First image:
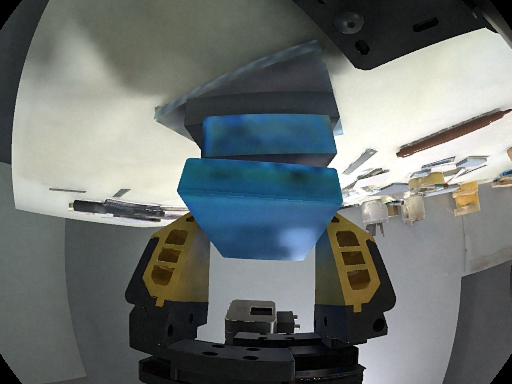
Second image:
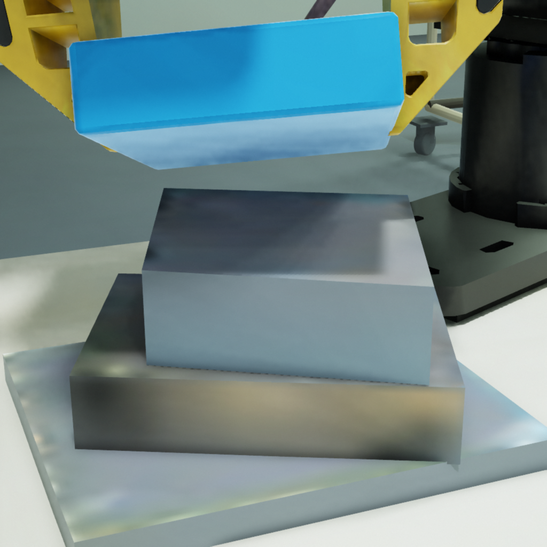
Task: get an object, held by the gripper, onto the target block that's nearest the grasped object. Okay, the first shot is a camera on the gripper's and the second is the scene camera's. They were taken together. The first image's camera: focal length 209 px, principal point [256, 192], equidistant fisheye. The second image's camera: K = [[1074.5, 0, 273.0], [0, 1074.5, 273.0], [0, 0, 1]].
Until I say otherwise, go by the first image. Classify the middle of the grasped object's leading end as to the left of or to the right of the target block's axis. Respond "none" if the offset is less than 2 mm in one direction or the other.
Left
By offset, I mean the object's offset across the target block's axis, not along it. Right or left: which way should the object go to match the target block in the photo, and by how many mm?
Right, 6.7 mm
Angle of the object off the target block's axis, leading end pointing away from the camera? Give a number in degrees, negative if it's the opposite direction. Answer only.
+19.6
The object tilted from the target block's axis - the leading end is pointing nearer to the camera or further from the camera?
Further
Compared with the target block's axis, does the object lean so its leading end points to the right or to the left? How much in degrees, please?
Right, 4.6°
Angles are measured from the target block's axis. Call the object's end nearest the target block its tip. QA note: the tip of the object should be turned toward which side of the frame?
Left
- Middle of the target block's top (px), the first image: [271, 176]
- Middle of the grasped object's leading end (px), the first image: [262, 211]
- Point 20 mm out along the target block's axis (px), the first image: [273, 206]
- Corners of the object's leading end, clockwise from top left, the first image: [186, 157], [339, 160], [303, 239], [222, 236]
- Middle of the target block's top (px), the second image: [281, 230]
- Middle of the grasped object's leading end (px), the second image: [254, 144]
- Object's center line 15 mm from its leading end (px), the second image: [249, 83]
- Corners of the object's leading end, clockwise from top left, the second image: [63, 135], [405, 105], [387, 150], [153, 170]
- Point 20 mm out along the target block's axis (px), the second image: [281, 153]
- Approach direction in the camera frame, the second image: [0.01, 0.93, 0.36]
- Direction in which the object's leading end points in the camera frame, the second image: [0.08, 1.00, 0.02]
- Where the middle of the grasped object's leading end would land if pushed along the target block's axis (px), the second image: [255, 230]
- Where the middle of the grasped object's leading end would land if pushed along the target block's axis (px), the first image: [260, 177]
